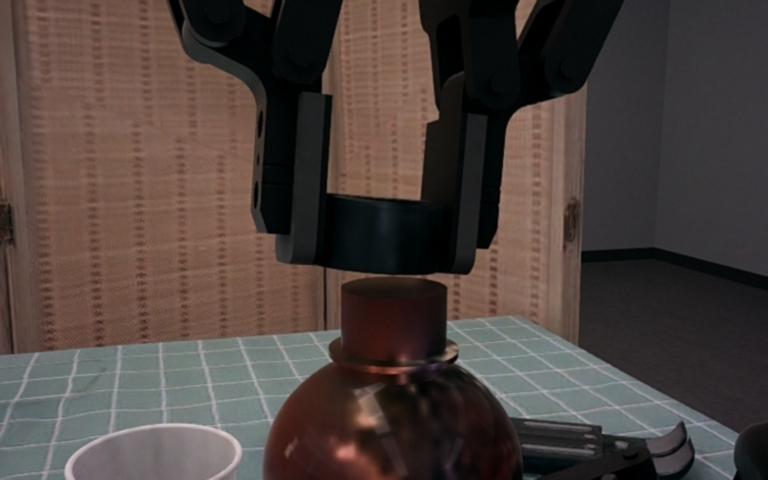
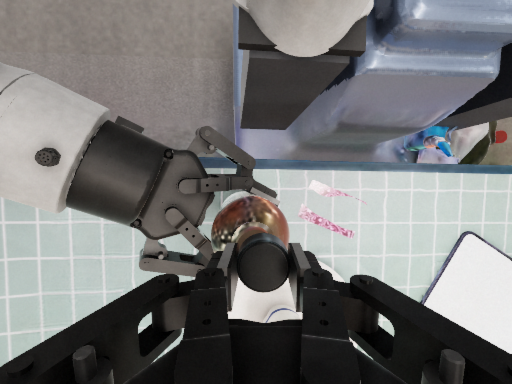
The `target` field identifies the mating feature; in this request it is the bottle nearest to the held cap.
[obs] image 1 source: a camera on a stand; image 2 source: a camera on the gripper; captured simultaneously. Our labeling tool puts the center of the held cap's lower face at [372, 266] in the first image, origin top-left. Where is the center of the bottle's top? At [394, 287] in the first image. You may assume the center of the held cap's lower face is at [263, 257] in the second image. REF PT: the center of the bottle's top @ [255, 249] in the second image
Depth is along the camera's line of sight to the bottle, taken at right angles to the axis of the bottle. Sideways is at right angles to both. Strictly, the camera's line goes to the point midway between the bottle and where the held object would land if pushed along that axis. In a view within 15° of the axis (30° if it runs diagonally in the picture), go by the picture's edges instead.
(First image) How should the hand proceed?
Swing the held cap's rear end 4.3° left and 5.4° towards the camera, pivoting on its leading end. Move the held cap 0.0051 m right and 0.0020 m towards the camera. Then push it straight on.
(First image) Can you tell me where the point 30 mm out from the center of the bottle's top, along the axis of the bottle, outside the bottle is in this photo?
[395, 159]
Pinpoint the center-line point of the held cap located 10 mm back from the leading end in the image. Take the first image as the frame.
[376, 224]
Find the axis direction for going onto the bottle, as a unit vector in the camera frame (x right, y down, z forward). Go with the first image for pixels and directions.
[-0.01, 0.99, 0.16]
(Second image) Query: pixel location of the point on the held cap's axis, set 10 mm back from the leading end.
[263, 263]
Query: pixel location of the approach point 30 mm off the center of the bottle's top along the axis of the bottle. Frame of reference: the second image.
[260, 264]
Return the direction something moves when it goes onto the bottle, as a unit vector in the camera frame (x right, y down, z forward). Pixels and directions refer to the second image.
[-0.09, -0.03, 1.00]
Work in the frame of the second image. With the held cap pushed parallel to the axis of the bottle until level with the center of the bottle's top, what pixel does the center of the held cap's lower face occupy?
[262, 255]
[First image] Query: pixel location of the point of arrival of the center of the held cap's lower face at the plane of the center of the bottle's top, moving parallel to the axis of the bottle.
[372, 284]
